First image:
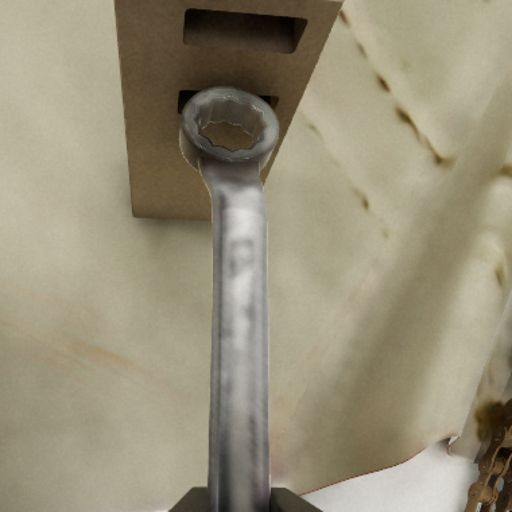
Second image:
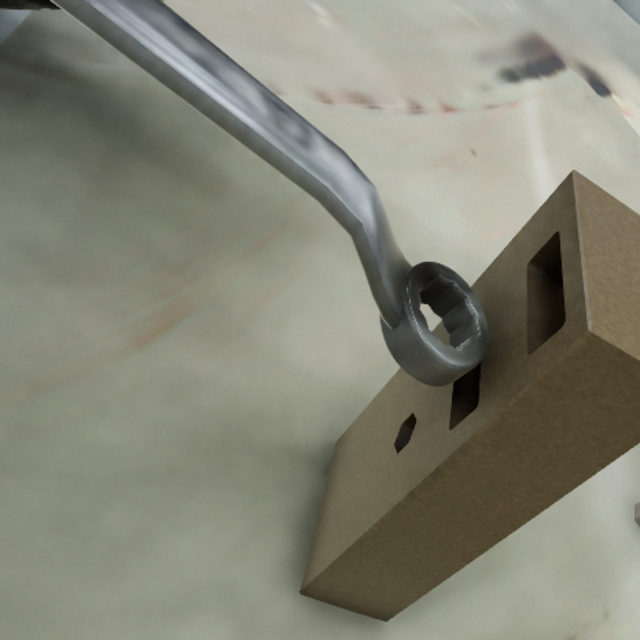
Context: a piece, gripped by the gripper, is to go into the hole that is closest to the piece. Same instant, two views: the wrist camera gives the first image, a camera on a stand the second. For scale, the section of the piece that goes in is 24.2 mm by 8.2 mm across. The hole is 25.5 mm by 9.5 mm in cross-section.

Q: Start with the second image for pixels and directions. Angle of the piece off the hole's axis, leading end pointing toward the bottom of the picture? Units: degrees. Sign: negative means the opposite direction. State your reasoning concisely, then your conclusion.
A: Leading end at (475, 352)
50 mm back along its center line: (233, 176)
If it were straight, that would be at (212, 212)
The difference has a component of 40.6 px toward the top of the picture
At about 6.52 px/mm, that's 40.6 / 6.52 = 6.2 mm
Its back end leans asin(6.2 / 50) = 7° that way, so its leading end points toward the bottom of the picture
=> +7
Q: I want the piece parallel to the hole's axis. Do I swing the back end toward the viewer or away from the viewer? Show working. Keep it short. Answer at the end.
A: If it were straight, the piece would be seen about 69° from end-on
It's seen about 65° from end-on
Its back end leans 69 - 65 = 4° toward the viewer, so its leading end points away from the viewer
=> Away
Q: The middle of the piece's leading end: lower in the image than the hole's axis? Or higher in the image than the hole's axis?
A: Higher
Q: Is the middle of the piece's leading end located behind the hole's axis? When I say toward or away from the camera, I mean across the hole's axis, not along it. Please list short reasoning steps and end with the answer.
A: The second image: leading end at (475, 352), hole at (467, 369)
The first image: leading end at (227, 98), hole at (227, 105)
Let g be the gap along the axis, d the offset away from the second image's camera, and s the offset downward in the second image
s ≈ -3.6 mm
In the second image it looks 0.0 mm out along the axis: 0.93 g + 0.36 d + 0.01 s = 0.0
In the first image it looks 0.1 mm across the axis (right is positive): -0.86 d + 0.51 s = 0.1
Solving: g = 0.9 mm, d = -2.3 mm
=> No
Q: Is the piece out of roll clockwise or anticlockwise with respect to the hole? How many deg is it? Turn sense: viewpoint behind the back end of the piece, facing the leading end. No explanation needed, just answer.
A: 1° clockwise
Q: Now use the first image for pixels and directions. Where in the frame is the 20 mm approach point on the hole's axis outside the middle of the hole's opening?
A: (227, 186)
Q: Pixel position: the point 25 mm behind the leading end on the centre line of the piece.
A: (227, 193)
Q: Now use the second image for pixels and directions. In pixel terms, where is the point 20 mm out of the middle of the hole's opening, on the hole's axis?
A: (373, 321)
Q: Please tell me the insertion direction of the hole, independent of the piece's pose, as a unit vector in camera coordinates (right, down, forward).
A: [0.83, 0.42, 0.38]
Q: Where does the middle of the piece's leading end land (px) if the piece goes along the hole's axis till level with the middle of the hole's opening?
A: (480, 354)
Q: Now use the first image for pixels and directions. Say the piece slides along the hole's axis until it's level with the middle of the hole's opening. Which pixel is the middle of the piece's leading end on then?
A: (227, 94)
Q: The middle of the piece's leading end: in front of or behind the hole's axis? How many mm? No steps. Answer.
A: 4.3 mm in front
